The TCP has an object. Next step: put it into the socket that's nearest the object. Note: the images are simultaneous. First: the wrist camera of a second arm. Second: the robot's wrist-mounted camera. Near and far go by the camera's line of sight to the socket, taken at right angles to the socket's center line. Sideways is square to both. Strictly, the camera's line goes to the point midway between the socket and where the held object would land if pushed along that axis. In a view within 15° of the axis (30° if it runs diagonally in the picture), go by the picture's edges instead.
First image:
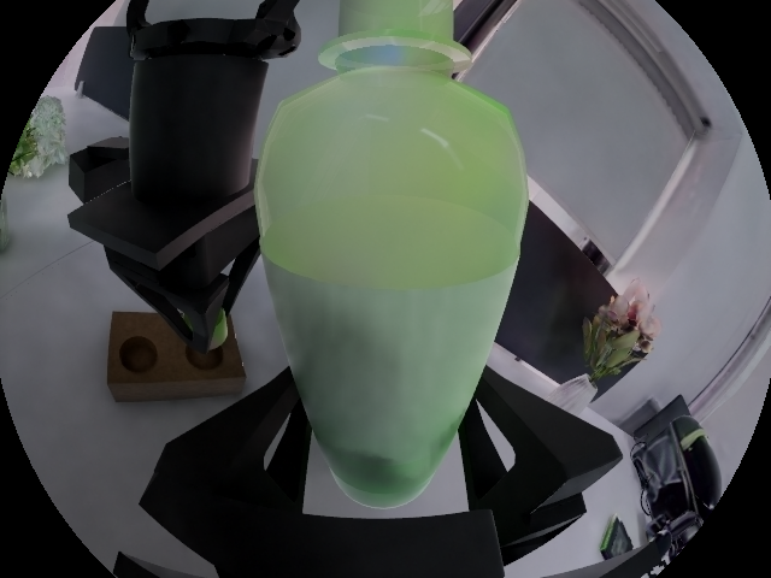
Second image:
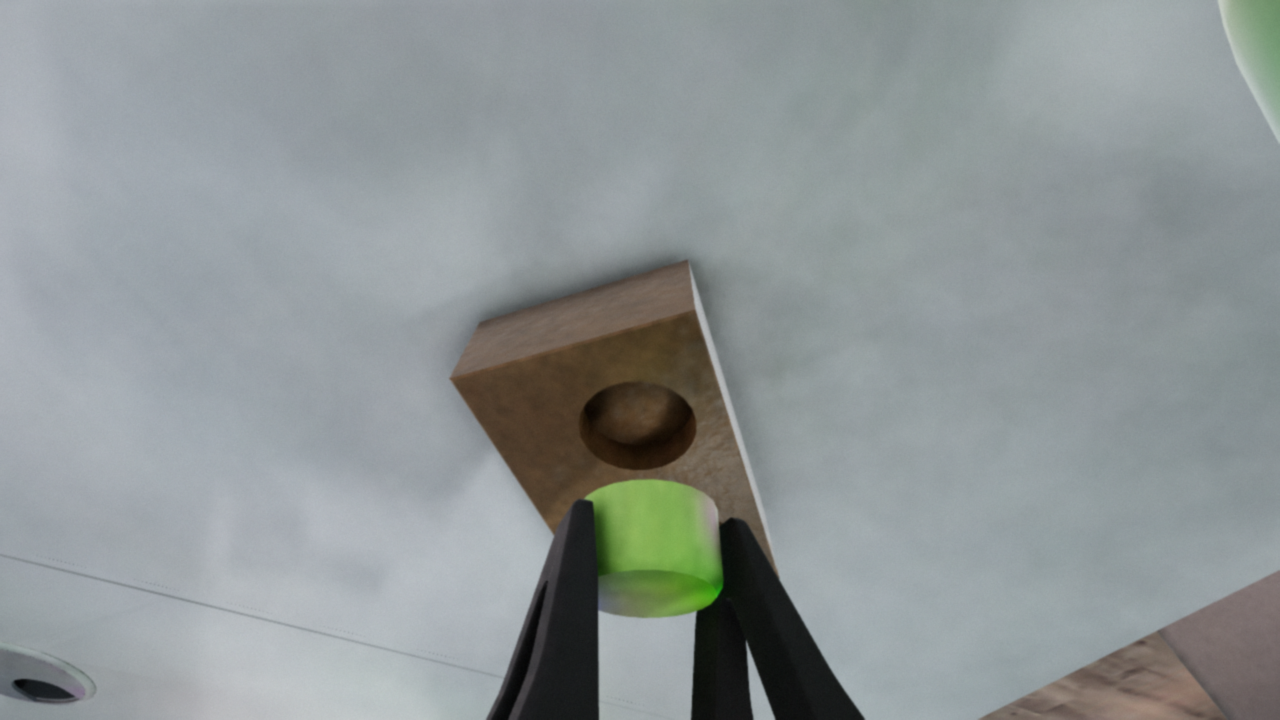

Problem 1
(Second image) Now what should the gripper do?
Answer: Tilt the object's rear end 13° towards the camera, pivoting on its leading end. Move the object 2.8 mm left. Then push it straight in.
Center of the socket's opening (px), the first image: (204, 352)
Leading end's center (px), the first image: (206, 332)
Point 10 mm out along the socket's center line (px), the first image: (205, 344)
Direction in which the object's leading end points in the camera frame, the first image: [-0.33, 0.75, 0.57]
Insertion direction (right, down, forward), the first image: [-0.52, 0.72, 0.46]
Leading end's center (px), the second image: (647, 515)
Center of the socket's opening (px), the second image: (637, 428)
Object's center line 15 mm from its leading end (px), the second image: (647, 585)
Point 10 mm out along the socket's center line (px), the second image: (636, 455)
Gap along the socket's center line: 28.1 mm
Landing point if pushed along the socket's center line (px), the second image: (648, 428)
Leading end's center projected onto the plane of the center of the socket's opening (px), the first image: (203, 355)
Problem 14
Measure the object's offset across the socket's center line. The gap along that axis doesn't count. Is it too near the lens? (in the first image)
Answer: Yes
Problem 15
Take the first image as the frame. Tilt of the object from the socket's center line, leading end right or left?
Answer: Right
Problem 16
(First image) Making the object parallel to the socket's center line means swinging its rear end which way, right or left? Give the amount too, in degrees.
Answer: Right, 13°
